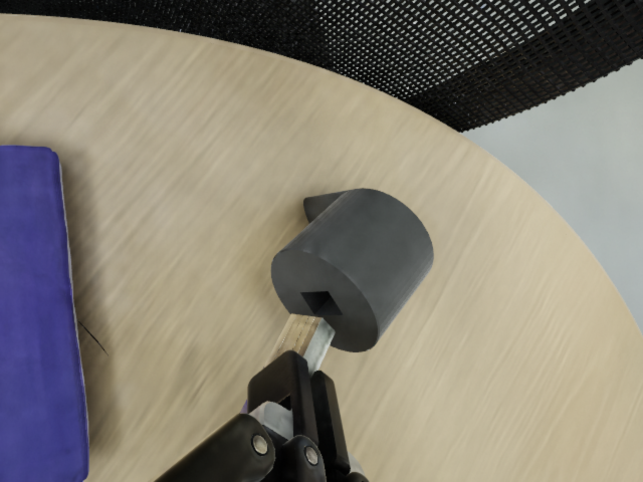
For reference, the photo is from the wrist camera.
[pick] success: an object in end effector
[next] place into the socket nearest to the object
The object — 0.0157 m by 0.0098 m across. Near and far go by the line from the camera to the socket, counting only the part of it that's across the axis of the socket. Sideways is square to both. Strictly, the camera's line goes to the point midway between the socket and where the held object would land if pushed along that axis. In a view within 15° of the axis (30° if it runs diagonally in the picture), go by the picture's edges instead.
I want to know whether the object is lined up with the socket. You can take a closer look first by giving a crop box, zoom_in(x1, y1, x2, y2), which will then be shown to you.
zoom_in(270, 240, 400, 370)
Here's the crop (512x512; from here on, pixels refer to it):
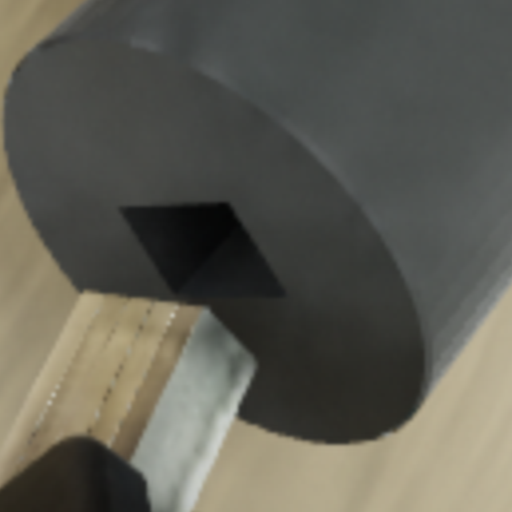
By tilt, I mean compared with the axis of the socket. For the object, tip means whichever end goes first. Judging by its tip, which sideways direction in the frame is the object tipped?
Left
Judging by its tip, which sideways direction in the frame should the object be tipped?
Right
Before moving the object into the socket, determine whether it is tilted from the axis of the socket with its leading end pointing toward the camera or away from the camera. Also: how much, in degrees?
toward, 5°
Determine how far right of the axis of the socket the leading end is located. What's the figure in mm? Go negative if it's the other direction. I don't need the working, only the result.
2.5
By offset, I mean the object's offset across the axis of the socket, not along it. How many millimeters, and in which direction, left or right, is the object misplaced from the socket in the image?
2.5 mm, right
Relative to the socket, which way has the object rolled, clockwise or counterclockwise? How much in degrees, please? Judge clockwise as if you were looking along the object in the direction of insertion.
clockwise, 11°
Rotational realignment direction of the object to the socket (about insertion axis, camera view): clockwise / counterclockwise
counterclockwise
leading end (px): (170, 323)
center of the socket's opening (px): (200, 251)
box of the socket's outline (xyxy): [116, 202, 289, 297]
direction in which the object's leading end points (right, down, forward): [0.40, -0.76, 0.51]
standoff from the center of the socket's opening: 8.3 mm
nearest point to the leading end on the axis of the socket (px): (150, 306)
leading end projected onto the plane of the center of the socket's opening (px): (220, 268)
